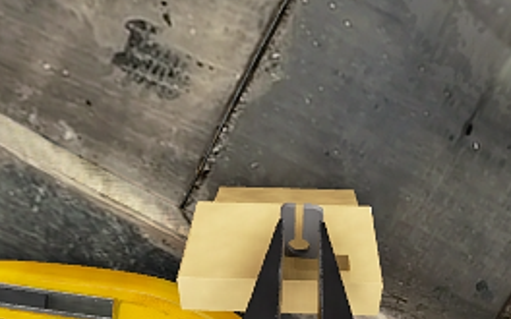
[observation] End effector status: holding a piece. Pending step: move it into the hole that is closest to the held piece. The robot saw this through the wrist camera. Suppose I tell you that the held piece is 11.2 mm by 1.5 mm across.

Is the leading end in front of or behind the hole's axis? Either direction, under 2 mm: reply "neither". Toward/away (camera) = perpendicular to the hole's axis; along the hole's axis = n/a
neither
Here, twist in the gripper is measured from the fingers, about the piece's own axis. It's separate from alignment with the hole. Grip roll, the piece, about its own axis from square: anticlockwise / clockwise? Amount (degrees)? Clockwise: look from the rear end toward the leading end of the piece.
3° clockwise
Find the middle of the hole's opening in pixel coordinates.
(321, 262)
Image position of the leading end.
(301, 256)
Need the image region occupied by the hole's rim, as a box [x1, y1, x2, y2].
[293, 253, 350, 271]
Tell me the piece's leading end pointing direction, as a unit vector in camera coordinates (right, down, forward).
[0.00, 0.88, 0.48]
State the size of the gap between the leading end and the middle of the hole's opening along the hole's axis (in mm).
1.2
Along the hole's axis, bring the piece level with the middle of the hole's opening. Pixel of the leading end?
(301, 259)
